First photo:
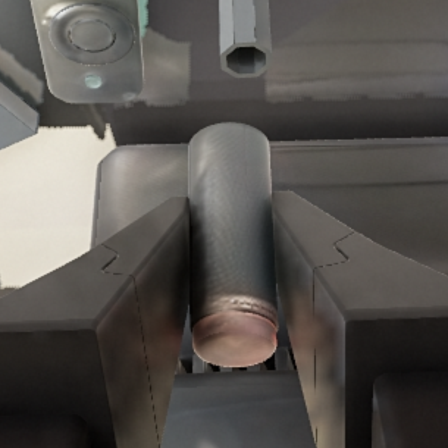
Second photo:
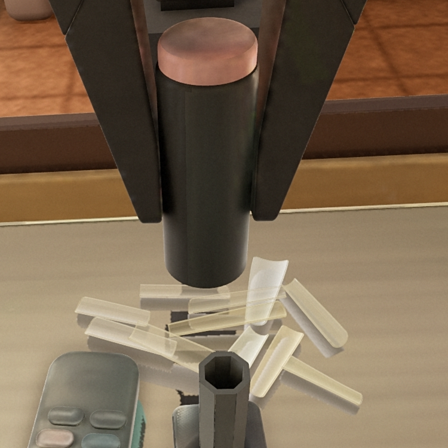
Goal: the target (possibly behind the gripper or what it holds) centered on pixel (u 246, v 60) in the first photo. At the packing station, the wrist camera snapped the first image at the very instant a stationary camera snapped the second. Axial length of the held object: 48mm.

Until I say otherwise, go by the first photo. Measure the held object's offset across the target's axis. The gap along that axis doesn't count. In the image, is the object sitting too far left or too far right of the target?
Left
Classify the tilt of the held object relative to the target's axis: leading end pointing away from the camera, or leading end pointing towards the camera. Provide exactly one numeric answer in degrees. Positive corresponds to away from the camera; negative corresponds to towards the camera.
+1
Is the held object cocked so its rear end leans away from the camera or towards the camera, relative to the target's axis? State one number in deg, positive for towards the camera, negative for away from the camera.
+1
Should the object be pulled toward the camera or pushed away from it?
pushed
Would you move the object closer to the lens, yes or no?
No
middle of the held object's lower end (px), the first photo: (228, 148)
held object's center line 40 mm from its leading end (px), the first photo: (233, 316)
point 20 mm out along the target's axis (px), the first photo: (248, 125)
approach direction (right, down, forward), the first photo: [0.04, -0.82, 0.58]
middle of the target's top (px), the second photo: (224, 372)
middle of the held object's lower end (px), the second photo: (205, 258)
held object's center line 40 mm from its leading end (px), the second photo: (207, 80)
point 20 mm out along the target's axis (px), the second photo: (226, 319)
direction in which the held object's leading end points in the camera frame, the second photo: [0.05, 0.69, 0.72]
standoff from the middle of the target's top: 31.6 mm
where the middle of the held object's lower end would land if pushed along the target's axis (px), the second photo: (205, 348)
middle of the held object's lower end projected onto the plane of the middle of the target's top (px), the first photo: (226, 40)
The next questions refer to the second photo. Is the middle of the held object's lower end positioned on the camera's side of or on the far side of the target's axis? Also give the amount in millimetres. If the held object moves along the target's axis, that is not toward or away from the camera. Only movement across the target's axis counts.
far side, 6.8 mm
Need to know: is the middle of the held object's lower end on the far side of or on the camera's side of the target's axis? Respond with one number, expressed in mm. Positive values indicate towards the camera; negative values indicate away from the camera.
-6.8
